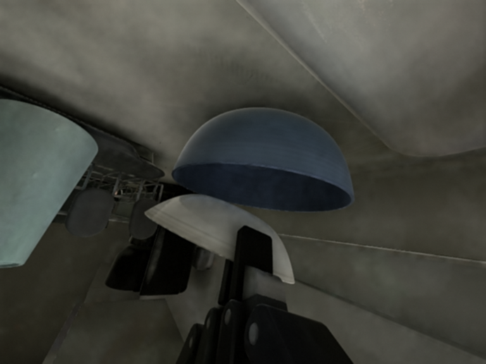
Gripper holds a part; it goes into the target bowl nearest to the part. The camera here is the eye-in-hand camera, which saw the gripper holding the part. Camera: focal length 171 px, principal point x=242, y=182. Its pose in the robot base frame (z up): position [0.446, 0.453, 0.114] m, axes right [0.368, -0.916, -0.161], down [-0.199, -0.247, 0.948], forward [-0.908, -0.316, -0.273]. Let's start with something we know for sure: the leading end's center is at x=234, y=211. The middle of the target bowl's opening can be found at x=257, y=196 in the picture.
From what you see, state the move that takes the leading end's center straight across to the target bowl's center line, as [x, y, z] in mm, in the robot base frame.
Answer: [1.1, -20.6, 0.0]
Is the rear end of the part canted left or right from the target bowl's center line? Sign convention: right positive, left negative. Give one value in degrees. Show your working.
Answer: Leading end at x=234, y=211
30 mm back along its center line: x=221, y=241
If it were straight, that would be at x=229, y=243
The difference has a component of 8.1 px left
At about 1.08 px/mm, that's 8.1 / 1.08 = 7.5 mm
Its rear end leans asin(7.5 / 30) = 14° that way, so its leading end points right
Answer: -14
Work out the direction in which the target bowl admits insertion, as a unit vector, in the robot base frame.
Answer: [0.00, 0.00, -1.00]
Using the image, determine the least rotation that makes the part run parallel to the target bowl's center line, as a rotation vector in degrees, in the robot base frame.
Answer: [15, 2, 0]
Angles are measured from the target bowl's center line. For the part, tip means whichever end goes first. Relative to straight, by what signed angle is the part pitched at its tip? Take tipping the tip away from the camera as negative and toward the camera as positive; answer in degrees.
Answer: -3°
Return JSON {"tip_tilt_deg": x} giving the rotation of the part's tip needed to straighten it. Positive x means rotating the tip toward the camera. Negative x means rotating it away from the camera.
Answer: {"tip_tilt_deg": 3}
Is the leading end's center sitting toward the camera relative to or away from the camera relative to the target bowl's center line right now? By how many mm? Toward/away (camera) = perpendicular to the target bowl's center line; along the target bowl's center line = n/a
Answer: Unclear from this view: probably between 12.0 mm toward and 8.0 mm away. I'd look again from closer, or from another side.
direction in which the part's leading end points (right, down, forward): [0.40, -0.86, 0.31]
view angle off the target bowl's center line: 78°
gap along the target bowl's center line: 19.7 mm
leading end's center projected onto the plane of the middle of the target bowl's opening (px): x=238, y=191
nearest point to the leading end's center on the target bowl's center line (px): x=254, y=215
